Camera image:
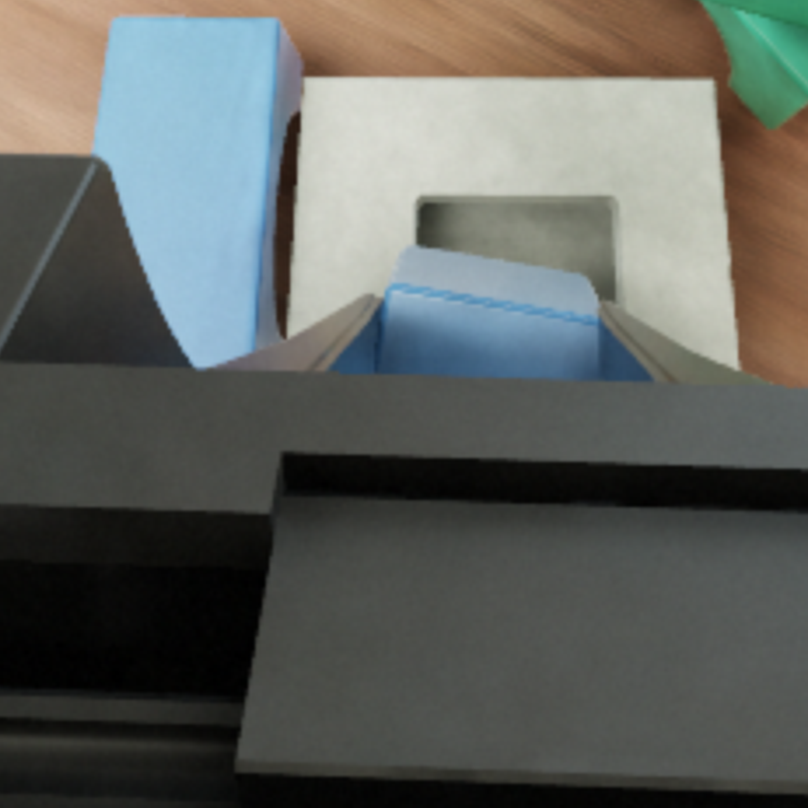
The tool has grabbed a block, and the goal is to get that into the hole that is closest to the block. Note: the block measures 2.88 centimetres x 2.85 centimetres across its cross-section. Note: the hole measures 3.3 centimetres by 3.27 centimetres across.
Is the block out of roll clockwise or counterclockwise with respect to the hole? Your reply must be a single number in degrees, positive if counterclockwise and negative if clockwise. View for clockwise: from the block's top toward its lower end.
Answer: -9

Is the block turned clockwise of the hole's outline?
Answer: Yes.

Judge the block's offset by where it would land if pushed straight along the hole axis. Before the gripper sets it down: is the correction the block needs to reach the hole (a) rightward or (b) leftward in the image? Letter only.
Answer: a

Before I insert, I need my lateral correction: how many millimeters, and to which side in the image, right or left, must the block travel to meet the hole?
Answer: 6 mm, right

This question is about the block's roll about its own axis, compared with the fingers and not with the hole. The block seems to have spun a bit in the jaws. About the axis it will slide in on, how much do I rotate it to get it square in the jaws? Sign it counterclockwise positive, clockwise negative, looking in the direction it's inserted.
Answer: 8°

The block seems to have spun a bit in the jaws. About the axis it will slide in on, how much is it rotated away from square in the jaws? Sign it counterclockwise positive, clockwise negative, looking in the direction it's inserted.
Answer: -8°

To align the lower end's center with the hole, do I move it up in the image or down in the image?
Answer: Up

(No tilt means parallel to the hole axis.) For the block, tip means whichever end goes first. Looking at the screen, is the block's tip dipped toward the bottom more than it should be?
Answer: No

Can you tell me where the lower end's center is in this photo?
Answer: (481,357)

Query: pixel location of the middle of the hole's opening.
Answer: (518,303)

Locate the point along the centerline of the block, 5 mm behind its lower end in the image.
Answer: (481,366)

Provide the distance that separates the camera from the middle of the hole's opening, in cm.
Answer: 18.8 cm

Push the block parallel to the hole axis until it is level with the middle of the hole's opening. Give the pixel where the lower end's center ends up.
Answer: (480,357)
